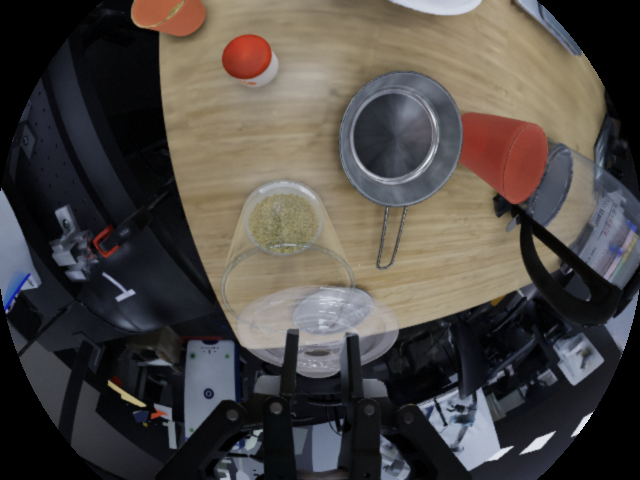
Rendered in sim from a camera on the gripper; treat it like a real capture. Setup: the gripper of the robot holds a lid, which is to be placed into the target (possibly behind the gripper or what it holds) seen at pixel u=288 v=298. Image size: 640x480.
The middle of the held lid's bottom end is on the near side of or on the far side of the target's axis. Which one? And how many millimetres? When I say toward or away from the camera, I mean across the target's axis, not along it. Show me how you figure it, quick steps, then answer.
Leading end at [317, 324], target at [288, 298]
Gap along the axis ≈ 17.8 mm
Pushed straight in, it lands at [313, 302]
Its miss has a component of 6.8 px to the far side
Scale that way ≈ 0.96 px/mm
Offset = 6.8 / 0.96 = 7.1 mm
Answer: Far side, 7.1 mm

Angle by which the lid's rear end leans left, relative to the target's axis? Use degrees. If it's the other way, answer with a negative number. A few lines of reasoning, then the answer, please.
Leading end at [317, 324]
30 mm back along its center line: [317, 371]
If it were straight, that would be at [326, 370]
The difference has a component of 9.3 px left
At about 1.91 px/mm, that's 9.3 / 1.91 = 4.9 mm
Its rear end leans asin(4.9 / 30) = 9° that way, so its leading end points right
Answer: 9
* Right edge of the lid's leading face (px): [379, 322]
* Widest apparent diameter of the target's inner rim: 127 px
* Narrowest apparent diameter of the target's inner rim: 82 px
